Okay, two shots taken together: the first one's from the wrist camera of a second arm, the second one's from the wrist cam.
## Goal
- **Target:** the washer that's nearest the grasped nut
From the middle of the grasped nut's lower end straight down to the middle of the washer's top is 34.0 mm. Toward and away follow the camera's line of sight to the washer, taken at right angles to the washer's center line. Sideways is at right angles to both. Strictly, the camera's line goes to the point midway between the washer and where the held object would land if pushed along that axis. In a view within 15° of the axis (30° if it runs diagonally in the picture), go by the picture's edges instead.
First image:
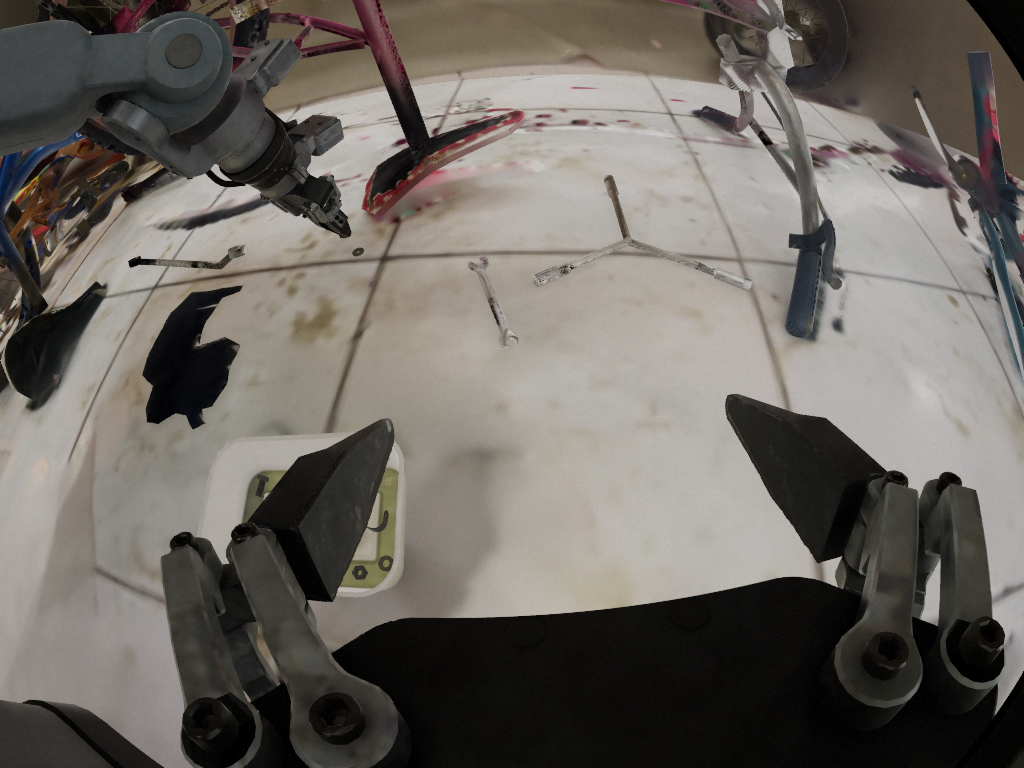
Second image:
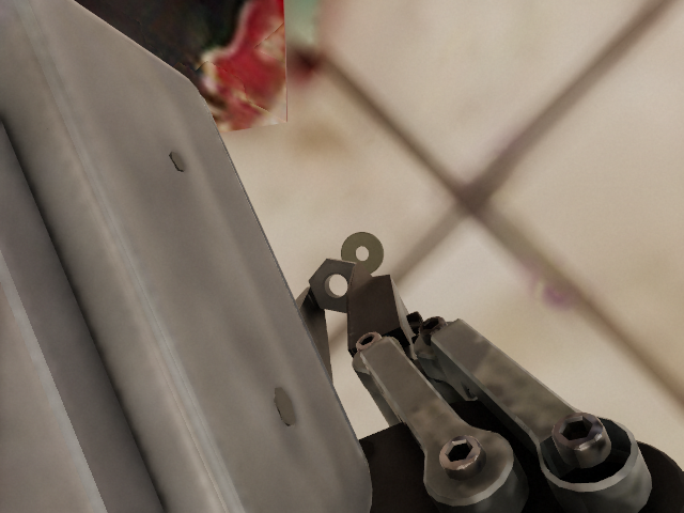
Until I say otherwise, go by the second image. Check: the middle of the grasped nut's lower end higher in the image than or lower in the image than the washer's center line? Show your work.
Leading end at (340, 284), washer at (361, 253)
Gap along the axis ≈ 34.0 mm
Pushed straight on, it lands at (367, 274)
Its miss has a component of 20.1 px toward the bottom of the picture
Scale that way ≈ 2.74 px/mm
Offset = 20.1 / 2.74 = 7.3 mm
Answer: lower
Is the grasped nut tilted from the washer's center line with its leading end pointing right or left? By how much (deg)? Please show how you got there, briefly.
Leading end at (340, 284)
10 mm back along its center line: (334, 286)
If it were straight, that would be at (330, 287)
The difference has a component of 3.6 px right
At about 3.27 px/mm, that's 3.6 / 3.27 = 1.1 mm
Its rear end leans asin(1.1 / 10) = 6° that way, so its leading end points left
Answer: left, 6 deg
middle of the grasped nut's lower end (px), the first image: (345, 234)
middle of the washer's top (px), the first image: (357, 251)
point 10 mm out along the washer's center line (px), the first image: (355, 245)
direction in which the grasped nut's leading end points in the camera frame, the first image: [-0.02, 0.49, 0.87]
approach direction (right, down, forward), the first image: [0.08, 0.54, 0.84]
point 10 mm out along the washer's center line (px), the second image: (354, 255)
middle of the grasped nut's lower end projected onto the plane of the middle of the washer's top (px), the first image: (353, 254)
